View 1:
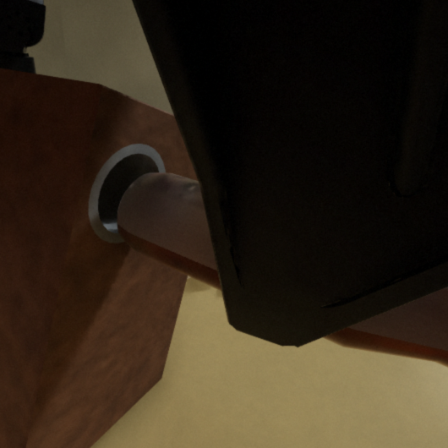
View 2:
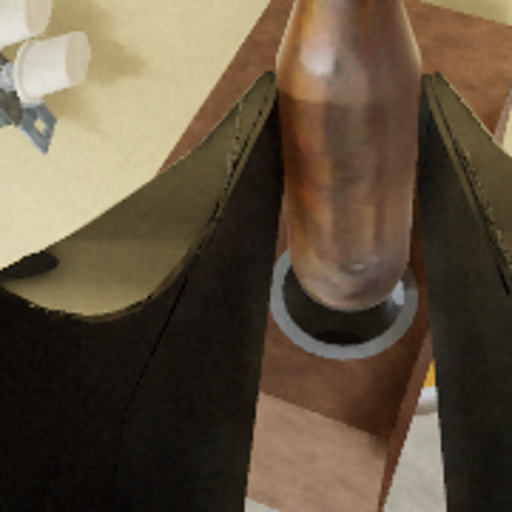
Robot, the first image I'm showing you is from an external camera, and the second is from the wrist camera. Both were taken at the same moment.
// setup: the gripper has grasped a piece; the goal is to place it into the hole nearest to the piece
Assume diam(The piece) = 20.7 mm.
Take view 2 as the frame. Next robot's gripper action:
Swing the piece's back end 3 deg right, pivoting on its leading end. Shift the piece 0.7 mm left and 2.2 mm closer to the camera. Then slide it straight in.
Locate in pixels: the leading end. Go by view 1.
[139, 206]
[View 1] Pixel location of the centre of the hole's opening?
[132, 194]
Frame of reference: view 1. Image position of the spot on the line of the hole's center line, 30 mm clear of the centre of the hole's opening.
[236, 234]
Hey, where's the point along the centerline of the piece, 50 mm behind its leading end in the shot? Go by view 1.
[349, 284]
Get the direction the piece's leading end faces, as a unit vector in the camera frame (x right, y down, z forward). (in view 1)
[-0.88, -0.25, 0.40]
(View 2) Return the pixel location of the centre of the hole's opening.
[343, 290]
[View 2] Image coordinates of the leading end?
[349, 270]
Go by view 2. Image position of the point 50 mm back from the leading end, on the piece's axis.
[349, 67]
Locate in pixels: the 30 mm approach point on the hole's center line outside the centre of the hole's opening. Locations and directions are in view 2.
[352, 183]
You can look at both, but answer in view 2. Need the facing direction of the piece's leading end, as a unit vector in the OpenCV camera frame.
[0.01, 0.75, 0.67]
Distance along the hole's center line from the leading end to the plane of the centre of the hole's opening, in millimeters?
3.0 mm
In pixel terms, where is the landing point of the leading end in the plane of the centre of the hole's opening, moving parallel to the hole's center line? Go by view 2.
[348, 280]
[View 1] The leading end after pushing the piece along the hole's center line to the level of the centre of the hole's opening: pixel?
[130, 202]
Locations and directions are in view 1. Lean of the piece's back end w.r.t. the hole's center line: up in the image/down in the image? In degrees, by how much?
Up, 1 deg
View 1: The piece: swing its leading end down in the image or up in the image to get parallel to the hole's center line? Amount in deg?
Up, 1 deg
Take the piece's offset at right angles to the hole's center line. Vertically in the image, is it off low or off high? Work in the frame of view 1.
Low
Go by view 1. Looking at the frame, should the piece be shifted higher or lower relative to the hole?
Higher
